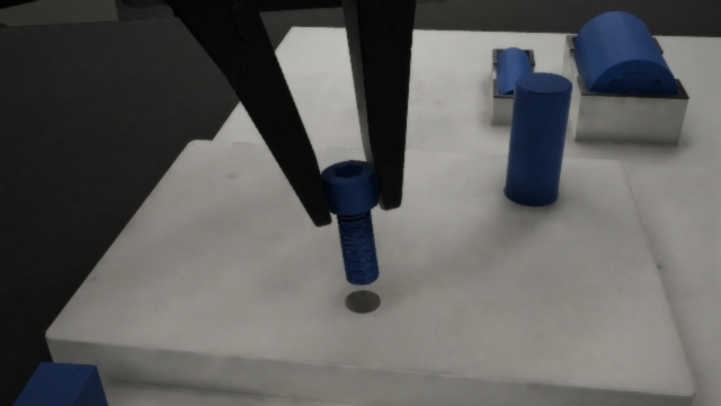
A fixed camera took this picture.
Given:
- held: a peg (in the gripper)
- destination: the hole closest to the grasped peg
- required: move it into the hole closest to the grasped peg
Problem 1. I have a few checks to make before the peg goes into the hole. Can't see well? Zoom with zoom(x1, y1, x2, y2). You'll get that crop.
zoom(240, 150, 450, 360)
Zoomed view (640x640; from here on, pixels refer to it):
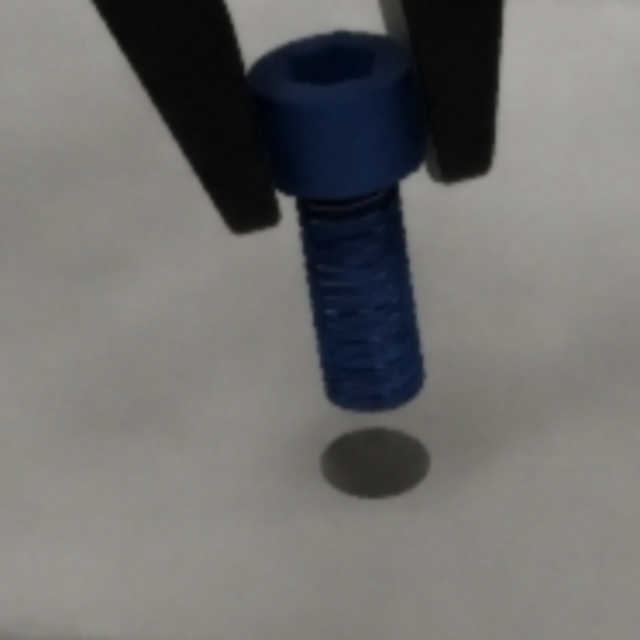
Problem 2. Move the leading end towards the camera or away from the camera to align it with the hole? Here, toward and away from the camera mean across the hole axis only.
away
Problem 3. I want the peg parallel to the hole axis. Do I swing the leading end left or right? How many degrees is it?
6 degrees left
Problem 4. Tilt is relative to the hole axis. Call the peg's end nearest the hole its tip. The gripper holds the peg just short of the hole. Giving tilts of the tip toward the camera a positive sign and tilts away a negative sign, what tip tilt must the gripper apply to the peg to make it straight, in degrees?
-4°
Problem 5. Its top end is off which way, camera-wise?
Away from the camera.
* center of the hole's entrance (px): [374, 461]
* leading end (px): [375, 388]
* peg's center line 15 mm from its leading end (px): [352, 225]
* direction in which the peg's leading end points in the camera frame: [0.12, 0.88, 0.46]
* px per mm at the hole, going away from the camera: 7.8
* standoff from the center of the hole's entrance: 9 mm
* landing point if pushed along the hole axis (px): [378, 475]
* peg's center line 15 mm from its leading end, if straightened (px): [371, 232]
